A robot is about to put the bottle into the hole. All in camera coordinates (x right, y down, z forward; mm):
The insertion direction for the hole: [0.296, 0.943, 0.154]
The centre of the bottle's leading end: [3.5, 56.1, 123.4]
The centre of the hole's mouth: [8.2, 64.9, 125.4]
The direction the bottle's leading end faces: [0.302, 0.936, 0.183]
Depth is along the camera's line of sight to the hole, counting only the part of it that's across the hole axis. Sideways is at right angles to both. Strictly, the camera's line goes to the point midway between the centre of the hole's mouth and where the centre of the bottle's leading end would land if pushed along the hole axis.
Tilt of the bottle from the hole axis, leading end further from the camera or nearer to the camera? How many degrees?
2 deg further

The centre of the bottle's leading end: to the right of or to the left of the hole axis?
Left

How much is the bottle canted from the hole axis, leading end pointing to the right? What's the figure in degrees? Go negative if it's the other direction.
+1
